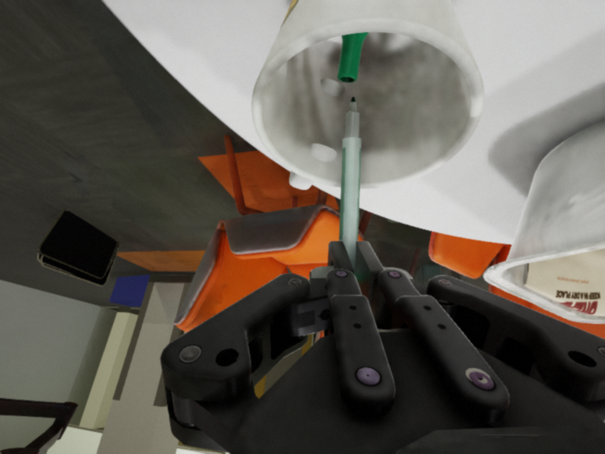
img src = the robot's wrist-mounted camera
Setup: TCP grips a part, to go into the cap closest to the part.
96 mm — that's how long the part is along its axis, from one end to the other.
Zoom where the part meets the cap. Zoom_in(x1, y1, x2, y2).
zoom_in(290, 60, 390, 160)
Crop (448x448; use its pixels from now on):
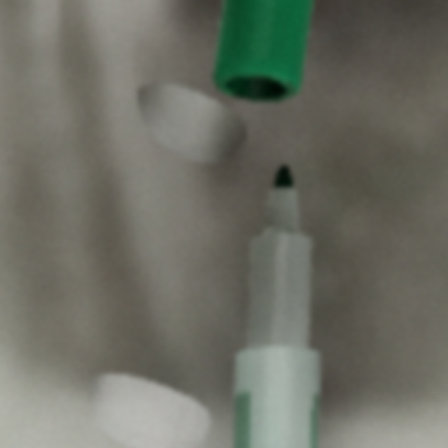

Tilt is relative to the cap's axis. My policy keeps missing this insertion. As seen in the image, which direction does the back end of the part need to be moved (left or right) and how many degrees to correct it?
Left, 6.4 degrees

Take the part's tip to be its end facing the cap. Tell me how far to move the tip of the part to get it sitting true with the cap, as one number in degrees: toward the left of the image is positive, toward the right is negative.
-6.4°
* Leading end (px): [284, 164]
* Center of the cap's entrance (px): [256, 87]
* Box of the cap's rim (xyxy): [225, 76, 287, 98]
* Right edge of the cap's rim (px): [287, 90]
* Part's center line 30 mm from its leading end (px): [275, 428]
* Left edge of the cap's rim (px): [224, 84]
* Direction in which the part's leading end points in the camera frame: [0.02, -1.00, -0.09]
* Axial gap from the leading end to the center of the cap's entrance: 8.2 mm
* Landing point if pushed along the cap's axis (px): [294, 91]
